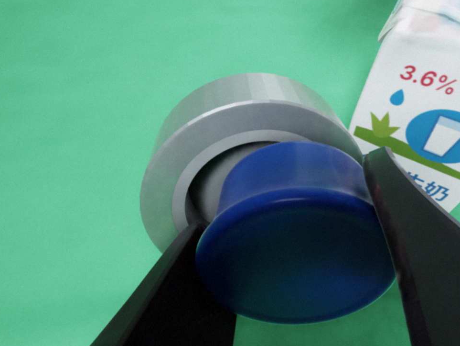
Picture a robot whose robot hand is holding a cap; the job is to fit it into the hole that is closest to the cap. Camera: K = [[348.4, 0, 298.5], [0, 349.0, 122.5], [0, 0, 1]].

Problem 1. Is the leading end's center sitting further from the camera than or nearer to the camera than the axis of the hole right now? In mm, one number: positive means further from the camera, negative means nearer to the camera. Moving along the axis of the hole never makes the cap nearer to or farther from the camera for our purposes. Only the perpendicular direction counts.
-4.5
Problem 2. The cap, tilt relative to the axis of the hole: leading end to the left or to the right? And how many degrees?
right, 10°
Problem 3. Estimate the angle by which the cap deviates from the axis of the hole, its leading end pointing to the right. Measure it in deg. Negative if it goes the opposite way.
10
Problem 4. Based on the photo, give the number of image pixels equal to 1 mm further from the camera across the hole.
2.5
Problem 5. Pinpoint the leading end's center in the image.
[296, 199]
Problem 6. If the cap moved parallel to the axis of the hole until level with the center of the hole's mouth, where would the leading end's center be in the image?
[291, 185]
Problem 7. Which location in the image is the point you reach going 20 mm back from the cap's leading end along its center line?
[299, 261]
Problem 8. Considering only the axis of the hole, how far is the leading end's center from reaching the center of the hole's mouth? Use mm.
7.2 mm
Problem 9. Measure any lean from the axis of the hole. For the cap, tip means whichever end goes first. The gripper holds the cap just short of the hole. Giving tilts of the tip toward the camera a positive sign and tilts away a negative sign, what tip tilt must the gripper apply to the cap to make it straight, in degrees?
-5°
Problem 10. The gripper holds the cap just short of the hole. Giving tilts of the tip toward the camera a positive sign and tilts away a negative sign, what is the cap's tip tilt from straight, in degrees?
+5°
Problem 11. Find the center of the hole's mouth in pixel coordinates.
[261, 204]
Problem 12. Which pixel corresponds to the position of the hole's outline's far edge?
[274, 255]
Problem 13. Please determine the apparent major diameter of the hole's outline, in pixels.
149 px
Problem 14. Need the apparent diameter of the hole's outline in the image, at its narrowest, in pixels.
115 px
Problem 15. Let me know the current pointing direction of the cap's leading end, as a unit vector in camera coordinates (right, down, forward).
[-0.04, -0.55, 0.84]
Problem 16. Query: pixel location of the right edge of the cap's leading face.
[370, 190]
